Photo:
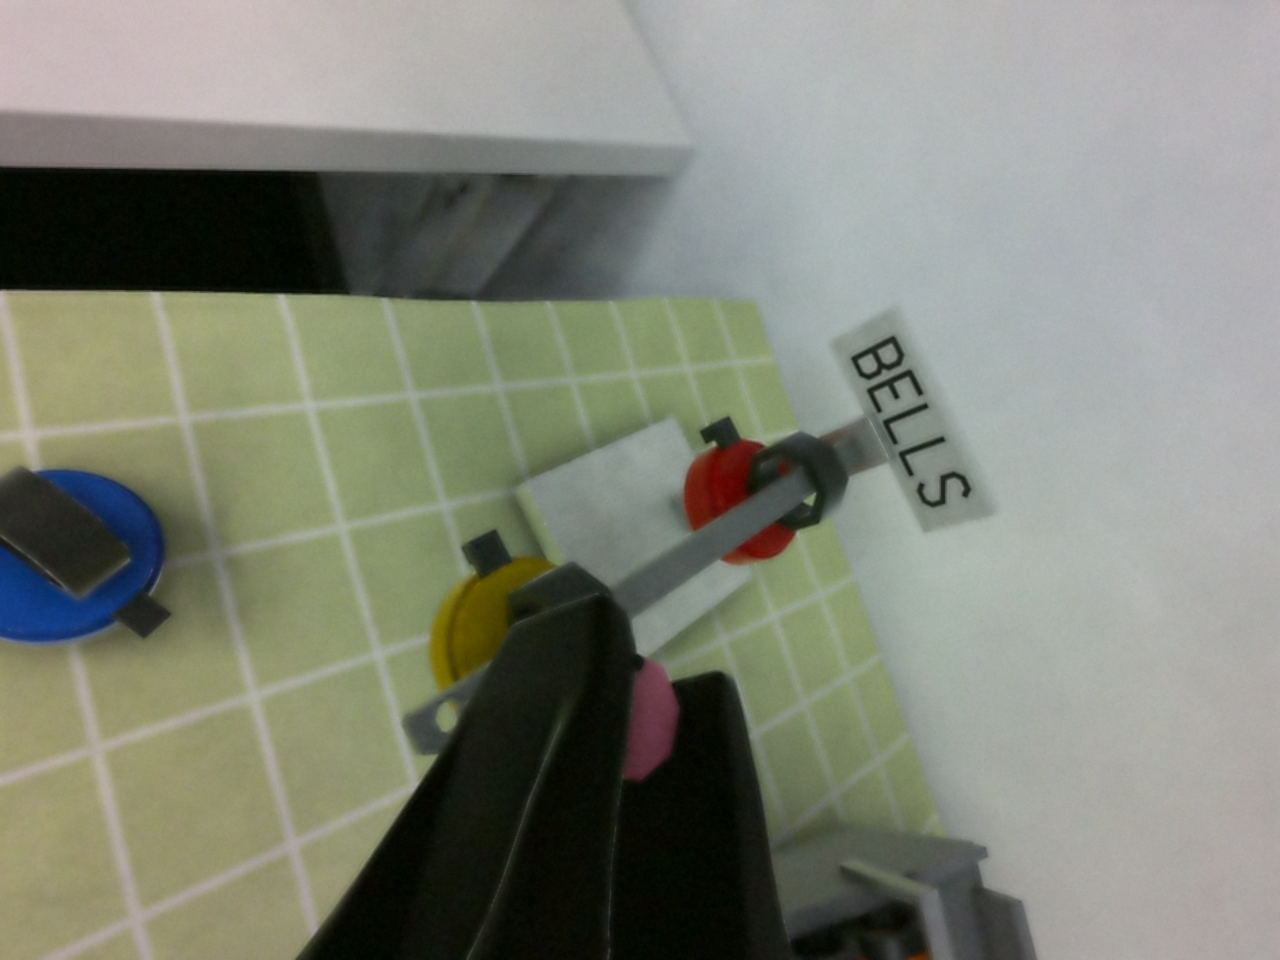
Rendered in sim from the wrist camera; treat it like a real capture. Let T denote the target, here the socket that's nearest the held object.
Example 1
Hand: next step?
Tilt the held object's tail end 7° toward the viewer, pivoting on its leading end. Shift the held object 0.6 mm toward the bottom of the picture and 3.5 mm away from the viewer. Then slide it straight in.
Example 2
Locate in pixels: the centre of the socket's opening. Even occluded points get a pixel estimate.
(453, 715)
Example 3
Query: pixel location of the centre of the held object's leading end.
(460, 712)
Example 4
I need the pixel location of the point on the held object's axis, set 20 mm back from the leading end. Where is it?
(520, 712)
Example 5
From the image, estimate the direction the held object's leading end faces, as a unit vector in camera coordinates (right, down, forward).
[-0.67, 0.24, 0.70]
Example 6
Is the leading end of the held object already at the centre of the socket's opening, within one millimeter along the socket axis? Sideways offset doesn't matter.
no
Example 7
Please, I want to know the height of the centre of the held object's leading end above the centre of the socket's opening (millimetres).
12.6
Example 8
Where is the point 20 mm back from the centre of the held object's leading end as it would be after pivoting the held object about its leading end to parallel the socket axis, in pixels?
(506, 710)
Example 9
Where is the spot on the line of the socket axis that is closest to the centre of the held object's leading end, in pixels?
(478, 715)
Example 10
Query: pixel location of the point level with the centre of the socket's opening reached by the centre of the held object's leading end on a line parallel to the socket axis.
(436, 713)
